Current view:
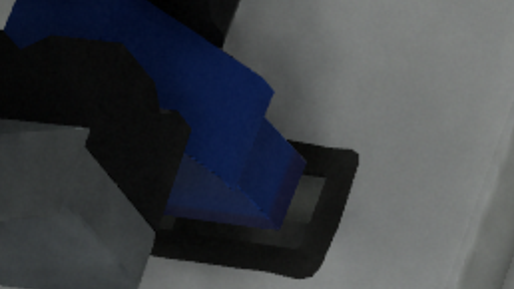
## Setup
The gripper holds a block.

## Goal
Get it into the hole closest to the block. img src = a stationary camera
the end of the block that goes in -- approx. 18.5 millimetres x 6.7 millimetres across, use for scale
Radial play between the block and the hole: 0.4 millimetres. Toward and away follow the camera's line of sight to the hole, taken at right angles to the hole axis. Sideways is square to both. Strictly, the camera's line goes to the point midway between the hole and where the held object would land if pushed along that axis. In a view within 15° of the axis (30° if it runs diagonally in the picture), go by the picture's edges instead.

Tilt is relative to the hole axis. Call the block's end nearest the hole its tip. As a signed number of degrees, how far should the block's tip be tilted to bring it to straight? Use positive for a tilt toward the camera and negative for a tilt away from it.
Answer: -4°
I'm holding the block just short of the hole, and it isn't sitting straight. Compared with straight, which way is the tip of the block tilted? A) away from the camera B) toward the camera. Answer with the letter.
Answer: B
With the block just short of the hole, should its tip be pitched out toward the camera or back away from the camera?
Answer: Back away from the camera
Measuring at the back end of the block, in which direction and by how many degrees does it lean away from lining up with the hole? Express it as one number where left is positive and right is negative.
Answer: +3°
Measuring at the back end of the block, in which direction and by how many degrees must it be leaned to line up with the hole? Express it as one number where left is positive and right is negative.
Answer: -3°
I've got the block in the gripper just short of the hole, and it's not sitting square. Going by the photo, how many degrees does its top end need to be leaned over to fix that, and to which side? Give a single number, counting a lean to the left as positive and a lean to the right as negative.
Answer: -3°
